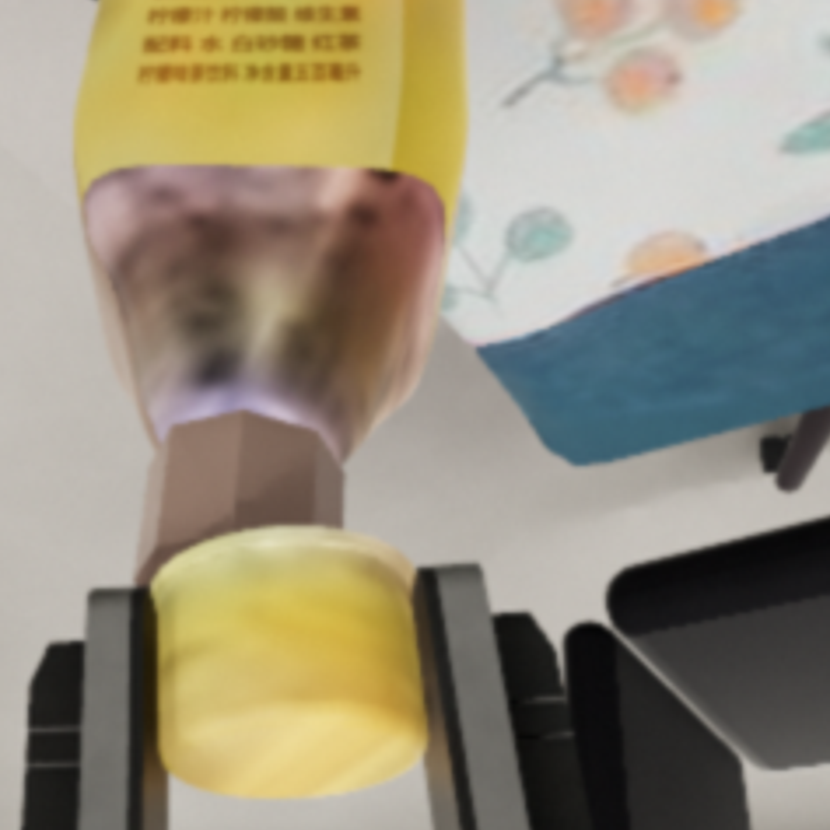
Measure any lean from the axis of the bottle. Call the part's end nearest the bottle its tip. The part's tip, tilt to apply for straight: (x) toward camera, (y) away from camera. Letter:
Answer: y
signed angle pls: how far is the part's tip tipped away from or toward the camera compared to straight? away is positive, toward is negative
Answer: -1.5°
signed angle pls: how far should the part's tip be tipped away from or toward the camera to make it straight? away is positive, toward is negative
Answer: +1.5°
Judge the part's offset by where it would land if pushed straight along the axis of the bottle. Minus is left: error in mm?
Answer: 6.0 mm
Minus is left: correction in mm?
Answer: -6.0 mm
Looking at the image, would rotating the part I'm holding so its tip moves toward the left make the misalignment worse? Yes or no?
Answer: Yes
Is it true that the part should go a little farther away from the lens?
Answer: Yes
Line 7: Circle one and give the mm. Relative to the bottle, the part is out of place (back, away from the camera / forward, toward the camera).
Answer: Forward, toward the camera, 6.7 mm
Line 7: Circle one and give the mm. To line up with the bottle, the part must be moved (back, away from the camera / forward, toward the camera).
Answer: Back, away from the camera, 6.7 mm
